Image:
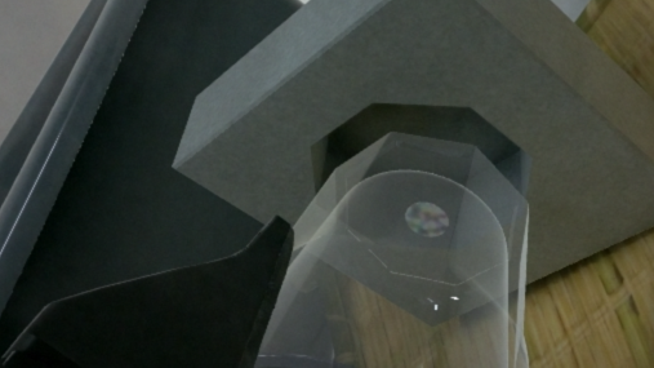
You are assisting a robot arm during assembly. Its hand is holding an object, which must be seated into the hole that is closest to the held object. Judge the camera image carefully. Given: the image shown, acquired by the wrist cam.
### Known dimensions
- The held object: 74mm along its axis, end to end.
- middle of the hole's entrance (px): (419, 182)
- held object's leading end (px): (428, 216)
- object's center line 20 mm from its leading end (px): (408, 273)
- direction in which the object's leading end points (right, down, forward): [0.26, -0.56, 0.79]
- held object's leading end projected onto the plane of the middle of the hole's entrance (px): (431, 156)
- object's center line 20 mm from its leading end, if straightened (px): (424, 286)
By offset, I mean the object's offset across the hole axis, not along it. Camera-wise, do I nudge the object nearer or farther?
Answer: farther
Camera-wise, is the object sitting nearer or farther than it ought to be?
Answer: nearer
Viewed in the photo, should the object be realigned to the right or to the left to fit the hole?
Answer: Left
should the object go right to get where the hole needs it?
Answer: no
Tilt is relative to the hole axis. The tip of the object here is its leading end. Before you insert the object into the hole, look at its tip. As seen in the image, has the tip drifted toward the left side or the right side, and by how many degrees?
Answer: The right side, 10 degrees
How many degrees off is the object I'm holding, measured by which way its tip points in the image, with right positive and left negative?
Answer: 10°
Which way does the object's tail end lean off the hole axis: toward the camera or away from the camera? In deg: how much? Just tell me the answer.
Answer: 10° toward
